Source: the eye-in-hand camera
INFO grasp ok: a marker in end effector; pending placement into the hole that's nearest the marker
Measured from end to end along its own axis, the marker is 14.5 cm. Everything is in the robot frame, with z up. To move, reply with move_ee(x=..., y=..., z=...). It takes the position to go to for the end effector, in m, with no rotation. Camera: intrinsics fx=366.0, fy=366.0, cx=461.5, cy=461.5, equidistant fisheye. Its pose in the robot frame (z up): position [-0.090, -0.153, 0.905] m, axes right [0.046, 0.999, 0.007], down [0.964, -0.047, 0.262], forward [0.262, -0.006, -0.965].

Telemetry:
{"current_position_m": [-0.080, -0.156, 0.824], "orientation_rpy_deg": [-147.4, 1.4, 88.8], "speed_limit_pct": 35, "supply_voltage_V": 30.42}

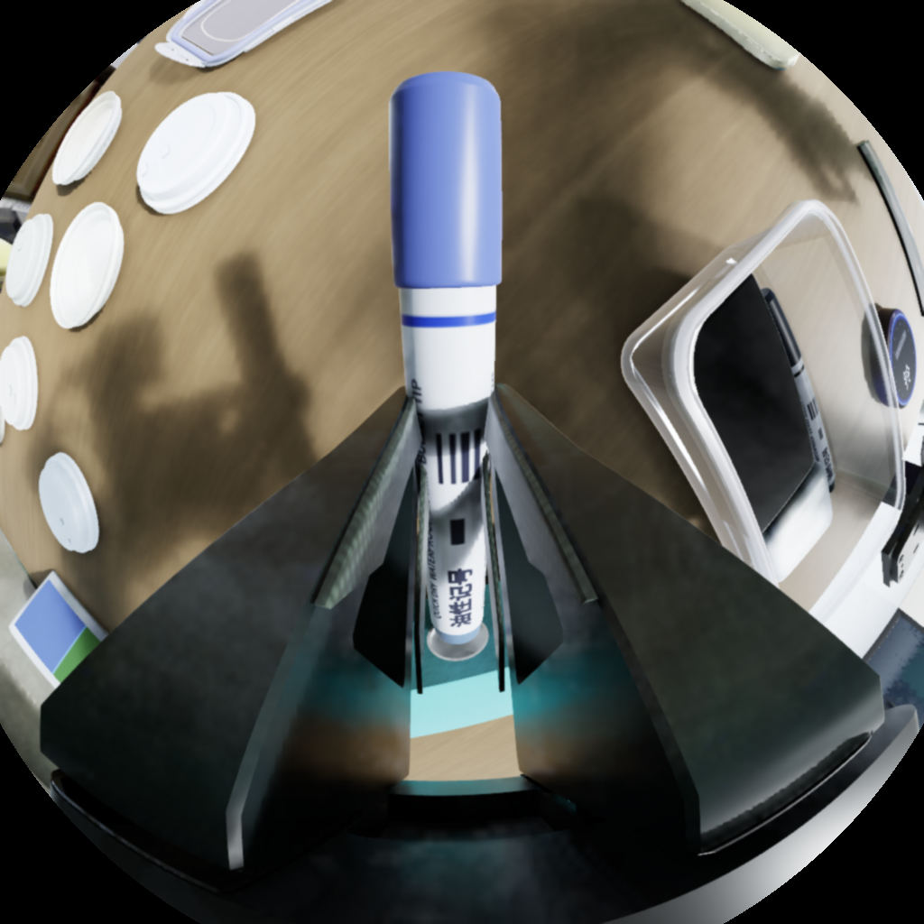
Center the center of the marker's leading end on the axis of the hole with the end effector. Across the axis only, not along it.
move_ee(x=-0.079, y=-0.156, z=0.827)
